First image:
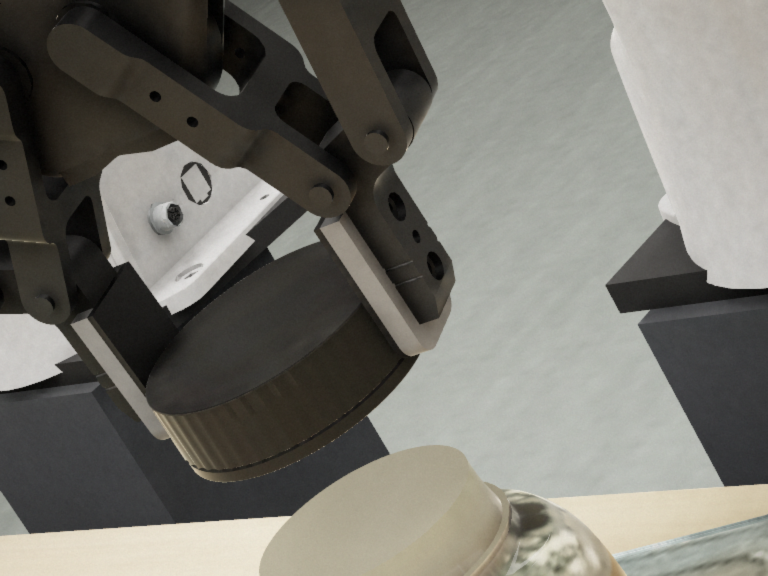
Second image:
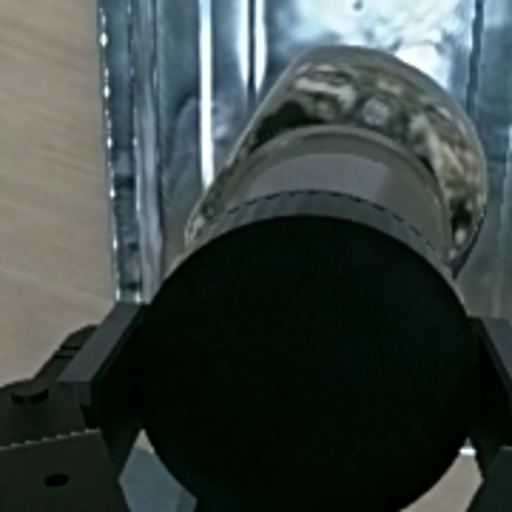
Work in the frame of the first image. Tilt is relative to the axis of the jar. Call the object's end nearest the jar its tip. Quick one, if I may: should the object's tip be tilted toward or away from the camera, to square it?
Toward
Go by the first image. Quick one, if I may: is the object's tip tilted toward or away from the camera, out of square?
Away
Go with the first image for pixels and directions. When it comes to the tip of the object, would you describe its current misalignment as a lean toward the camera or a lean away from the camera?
Away
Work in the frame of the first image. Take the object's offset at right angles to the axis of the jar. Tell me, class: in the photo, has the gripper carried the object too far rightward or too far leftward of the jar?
It has carried it too far rightward.
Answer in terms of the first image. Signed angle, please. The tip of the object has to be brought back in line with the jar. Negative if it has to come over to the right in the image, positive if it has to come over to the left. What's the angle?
3.3°
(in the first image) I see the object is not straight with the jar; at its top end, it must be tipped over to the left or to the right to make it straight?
It must be tipped to the right.
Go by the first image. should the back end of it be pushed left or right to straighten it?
right
